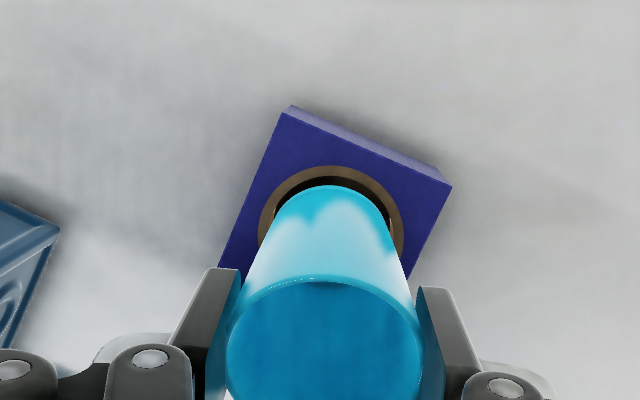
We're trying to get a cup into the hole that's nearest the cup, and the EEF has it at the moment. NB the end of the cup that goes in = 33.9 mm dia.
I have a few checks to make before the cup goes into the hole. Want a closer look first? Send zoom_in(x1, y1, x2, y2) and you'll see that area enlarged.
zoom_in(210, 90, 520, 400)
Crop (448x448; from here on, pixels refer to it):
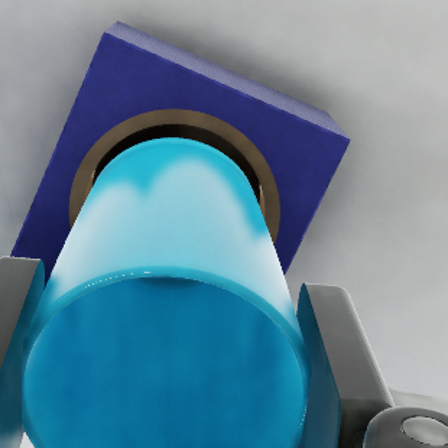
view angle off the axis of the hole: 14.9°
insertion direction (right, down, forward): [0.04, -0.20, 0.98]
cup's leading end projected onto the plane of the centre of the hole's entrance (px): (173, 201)
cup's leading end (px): (172, 212)
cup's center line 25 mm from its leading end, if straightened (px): (168, 252)
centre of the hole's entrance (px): (174, 213)
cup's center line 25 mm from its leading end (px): (168, 285)
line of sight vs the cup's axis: 27.7°
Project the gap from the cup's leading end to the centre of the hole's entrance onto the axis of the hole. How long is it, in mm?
Hard to tell when looking along the axis: probably 0 to 16 mm. A side view would settle it.
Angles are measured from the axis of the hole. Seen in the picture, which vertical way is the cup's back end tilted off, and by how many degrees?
Down, 12.9°
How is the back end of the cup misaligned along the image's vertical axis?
Tilted down
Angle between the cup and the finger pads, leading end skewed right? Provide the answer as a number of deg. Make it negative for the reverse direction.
0.3
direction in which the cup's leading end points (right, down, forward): [0.04, -0.41, 0.91]
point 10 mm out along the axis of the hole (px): (172, 227)
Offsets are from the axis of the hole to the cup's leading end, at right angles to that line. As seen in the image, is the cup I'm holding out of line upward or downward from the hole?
upward
